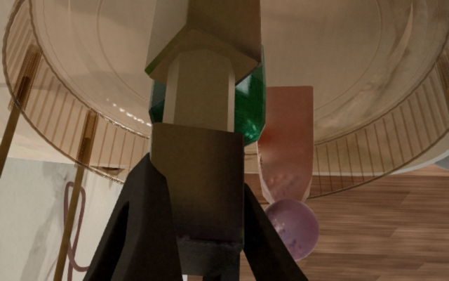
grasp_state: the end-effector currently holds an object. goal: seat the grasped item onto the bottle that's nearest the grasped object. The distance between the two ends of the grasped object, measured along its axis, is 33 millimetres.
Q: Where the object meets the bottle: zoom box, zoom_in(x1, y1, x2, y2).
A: zoom_in(70, 41, 310, 281)
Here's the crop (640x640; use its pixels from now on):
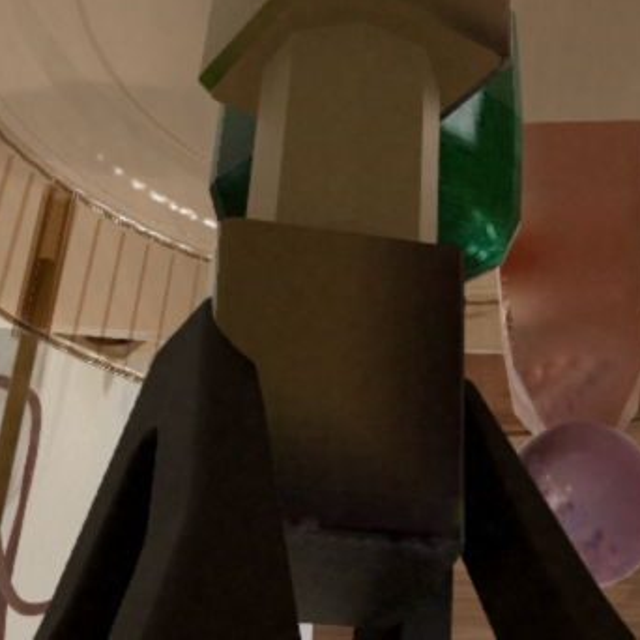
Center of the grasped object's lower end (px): (321, 308)
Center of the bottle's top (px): (339, 271)
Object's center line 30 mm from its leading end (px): (312, 548)
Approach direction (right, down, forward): [0.03, -0.85, 0.52]
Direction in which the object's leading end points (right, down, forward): [-0.01, -0.81, 0.58]
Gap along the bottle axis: 5 mm
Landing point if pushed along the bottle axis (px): (324, 270)
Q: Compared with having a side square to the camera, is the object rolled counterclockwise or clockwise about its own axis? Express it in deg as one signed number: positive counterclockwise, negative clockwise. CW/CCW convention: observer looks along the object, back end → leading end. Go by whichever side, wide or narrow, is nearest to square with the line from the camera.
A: -9
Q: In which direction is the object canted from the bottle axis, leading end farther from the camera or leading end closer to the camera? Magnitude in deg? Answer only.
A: Farther, 4 deg
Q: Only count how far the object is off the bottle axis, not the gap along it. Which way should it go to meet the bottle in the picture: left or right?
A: Right
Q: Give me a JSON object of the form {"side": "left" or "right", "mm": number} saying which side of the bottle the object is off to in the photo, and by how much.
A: {"side": "left", "mm": 2}
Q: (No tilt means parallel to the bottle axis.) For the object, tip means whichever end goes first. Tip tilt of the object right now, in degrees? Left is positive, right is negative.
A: +2°
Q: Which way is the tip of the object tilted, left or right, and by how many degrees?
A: Left, 2 degrees
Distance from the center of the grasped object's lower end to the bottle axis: 2 mm
